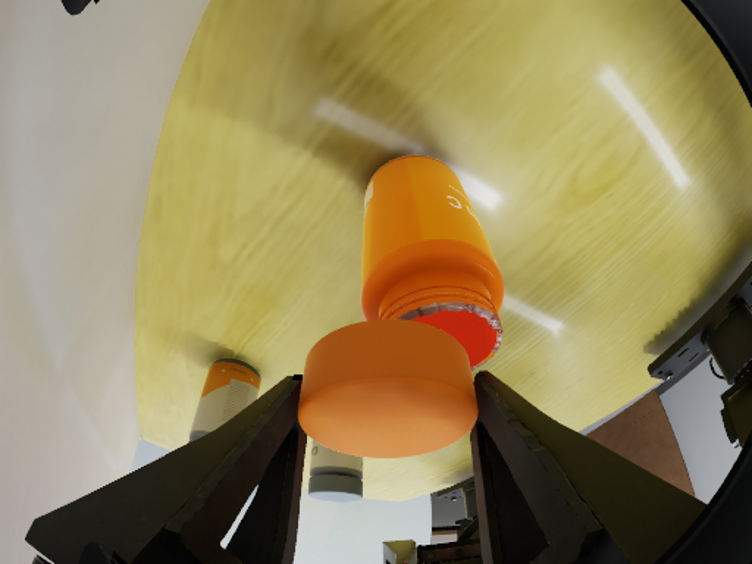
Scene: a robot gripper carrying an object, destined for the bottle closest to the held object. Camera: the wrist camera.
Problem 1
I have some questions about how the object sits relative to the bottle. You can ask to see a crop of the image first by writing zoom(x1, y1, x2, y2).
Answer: zoom(240, 160, 600, 520)
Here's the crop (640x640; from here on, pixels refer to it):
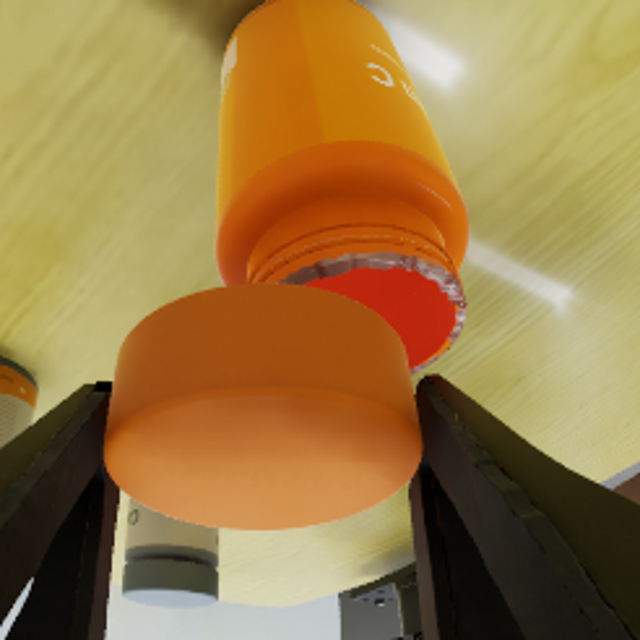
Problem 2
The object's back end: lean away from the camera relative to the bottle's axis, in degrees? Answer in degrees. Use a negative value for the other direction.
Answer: -2.6
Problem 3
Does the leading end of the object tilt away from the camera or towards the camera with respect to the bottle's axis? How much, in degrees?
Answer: 2.6° away
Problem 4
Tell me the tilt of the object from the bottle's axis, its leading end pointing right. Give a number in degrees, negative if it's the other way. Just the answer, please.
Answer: 0.4
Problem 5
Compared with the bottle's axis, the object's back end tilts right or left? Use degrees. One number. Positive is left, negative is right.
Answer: 0.4
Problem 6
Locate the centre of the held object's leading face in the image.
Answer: (262, 381)
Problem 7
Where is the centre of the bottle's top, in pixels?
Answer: (358, 334)
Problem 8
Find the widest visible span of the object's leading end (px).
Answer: 290
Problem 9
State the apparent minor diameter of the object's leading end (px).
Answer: 168
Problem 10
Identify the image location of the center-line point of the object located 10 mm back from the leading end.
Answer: (262, 432)
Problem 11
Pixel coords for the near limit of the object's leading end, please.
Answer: (241, 282)
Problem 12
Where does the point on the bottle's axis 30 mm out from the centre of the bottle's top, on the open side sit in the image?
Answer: (381, 492)
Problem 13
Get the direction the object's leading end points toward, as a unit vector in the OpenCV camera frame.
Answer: [0.01, -0.64, 0.77]
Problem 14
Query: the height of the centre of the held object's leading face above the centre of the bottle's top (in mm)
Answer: 7.3
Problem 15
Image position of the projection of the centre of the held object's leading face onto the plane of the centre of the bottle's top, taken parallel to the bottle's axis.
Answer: (260, 347)
